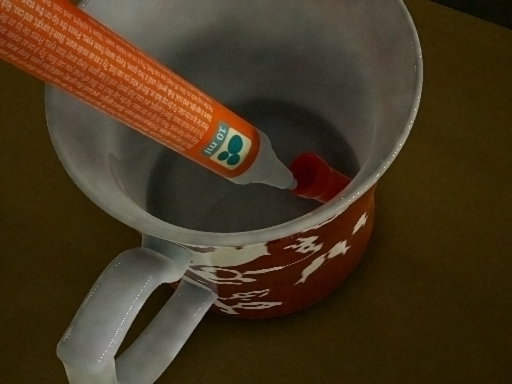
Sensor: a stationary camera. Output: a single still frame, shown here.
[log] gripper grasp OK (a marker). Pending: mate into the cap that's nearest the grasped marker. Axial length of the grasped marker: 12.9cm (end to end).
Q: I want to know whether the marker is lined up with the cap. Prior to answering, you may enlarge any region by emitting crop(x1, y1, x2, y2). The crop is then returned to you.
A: crop(200, 90, 370, 260)
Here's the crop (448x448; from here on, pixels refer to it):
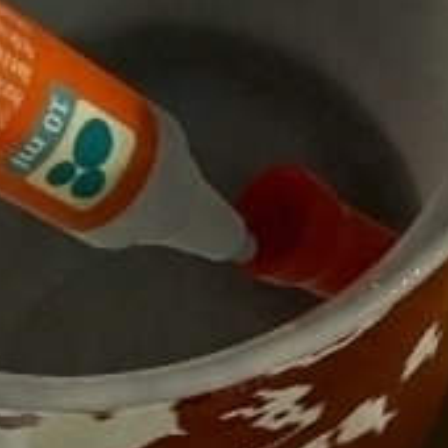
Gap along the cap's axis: 8.6 mm
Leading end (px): [247, 250]
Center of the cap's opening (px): [271, 219]
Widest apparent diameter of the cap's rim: 98 px
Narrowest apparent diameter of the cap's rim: 68 px
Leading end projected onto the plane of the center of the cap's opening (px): [292, 270]
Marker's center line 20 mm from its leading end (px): [152, 192]
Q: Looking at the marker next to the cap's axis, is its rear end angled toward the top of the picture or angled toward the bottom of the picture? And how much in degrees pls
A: 4° up
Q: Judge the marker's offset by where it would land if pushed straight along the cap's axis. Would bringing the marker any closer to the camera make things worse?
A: Yes
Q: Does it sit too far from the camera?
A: No.
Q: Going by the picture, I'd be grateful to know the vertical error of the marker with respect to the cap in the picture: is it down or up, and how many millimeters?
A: Down, 4.7 mm
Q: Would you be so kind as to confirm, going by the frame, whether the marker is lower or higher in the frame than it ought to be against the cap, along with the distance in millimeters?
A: Lower, 4.7 mm
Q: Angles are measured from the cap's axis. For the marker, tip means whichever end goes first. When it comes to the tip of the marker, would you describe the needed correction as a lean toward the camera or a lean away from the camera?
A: Toward
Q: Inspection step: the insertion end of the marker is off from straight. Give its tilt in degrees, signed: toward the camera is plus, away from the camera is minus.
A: -8°
